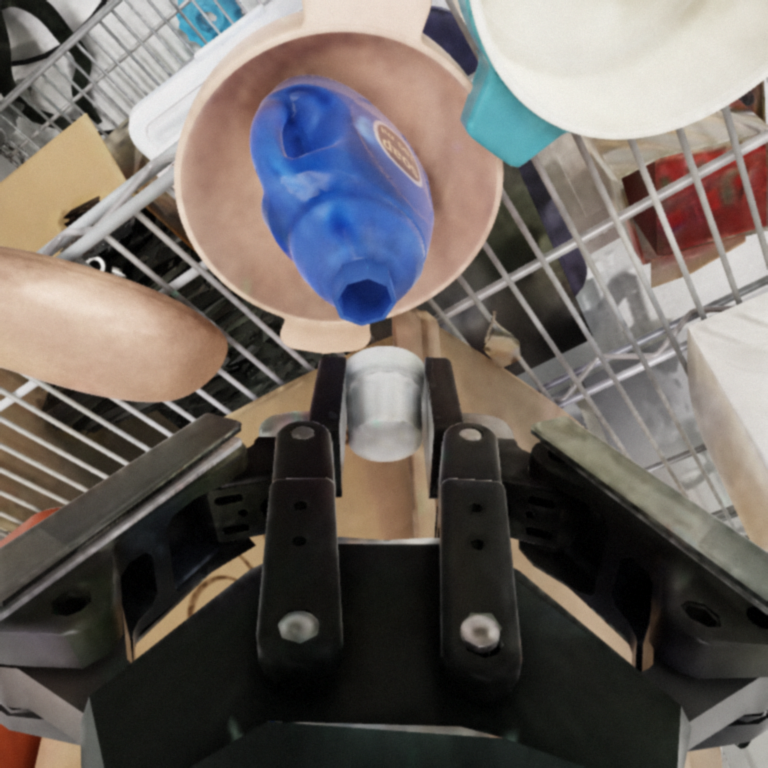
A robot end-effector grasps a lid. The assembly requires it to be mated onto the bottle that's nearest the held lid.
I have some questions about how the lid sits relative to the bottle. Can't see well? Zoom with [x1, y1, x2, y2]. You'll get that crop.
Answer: [290, 220, 520, 450]
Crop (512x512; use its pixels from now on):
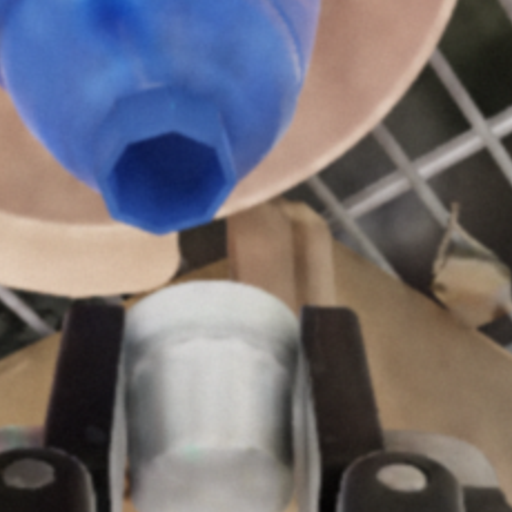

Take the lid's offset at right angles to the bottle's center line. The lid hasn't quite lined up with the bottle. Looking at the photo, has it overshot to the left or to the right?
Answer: It has overshot to the right.

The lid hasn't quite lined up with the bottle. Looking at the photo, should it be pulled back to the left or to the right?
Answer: It should be pulled back to the left.

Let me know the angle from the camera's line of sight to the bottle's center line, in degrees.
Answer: 39°

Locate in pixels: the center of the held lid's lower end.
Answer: x=206, y=343

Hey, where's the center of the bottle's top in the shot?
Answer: x=167, y=180

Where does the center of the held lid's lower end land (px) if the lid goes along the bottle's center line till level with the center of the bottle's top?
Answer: x=186, y=203

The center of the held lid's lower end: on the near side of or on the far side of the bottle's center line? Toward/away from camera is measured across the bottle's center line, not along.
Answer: Far side

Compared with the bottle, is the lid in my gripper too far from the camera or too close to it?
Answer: It's too far from the camera.

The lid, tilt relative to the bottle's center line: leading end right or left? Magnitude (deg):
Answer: Right, 4°

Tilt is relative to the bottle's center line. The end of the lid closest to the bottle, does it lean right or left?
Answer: It leans right.

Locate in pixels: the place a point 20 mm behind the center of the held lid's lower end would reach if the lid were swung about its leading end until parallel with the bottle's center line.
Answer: x=223, y=463

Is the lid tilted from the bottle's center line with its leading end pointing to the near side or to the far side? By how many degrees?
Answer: Near side, 5°

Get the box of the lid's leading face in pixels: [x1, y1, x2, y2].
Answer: [110, 278, 302, 402]

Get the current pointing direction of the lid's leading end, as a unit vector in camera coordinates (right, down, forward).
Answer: [-0.04, -0.78, 0.63]

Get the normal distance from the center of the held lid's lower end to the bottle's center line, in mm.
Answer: 5.1 mm
